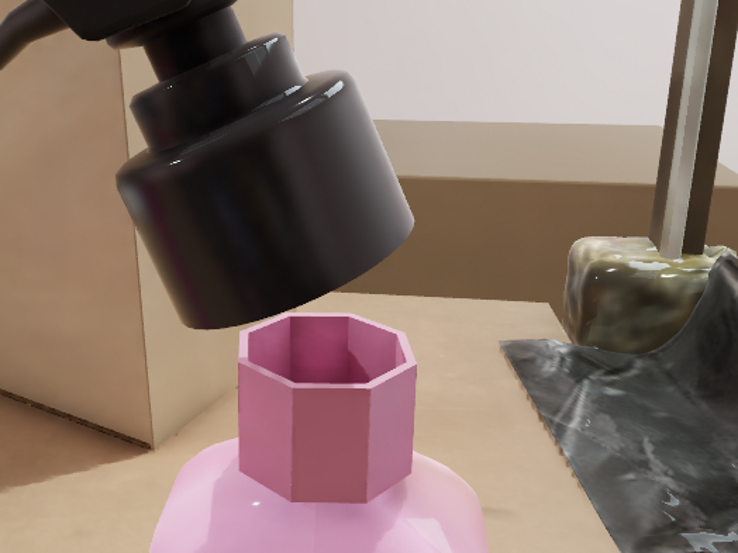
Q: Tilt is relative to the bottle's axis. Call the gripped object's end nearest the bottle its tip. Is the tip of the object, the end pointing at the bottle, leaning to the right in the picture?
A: Yes
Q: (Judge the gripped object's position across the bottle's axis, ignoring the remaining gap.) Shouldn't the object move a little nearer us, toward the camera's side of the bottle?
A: No
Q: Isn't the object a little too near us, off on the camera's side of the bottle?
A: Yes
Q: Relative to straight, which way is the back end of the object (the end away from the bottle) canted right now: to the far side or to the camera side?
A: Far side
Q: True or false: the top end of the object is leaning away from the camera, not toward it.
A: True
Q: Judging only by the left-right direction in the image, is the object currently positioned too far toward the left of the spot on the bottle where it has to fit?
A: Yes
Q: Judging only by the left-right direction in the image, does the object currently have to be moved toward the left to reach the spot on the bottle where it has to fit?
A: No
